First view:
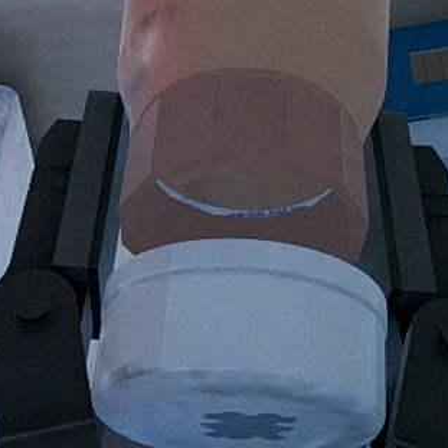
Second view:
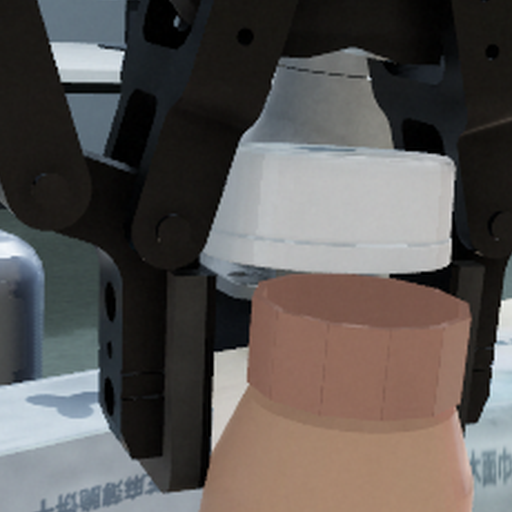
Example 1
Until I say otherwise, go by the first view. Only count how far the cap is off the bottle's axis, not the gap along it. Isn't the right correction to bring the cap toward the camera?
Yes

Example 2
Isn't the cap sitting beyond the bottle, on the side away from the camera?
Yes

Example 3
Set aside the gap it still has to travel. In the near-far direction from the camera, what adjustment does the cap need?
Move it nearer the camera.

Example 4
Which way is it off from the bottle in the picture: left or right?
Right

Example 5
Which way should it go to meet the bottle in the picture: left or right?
Left

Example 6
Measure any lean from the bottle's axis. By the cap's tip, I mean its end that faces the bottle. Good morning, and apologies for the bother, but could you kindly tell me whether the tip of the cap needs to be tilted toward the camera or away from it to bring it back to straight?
Away
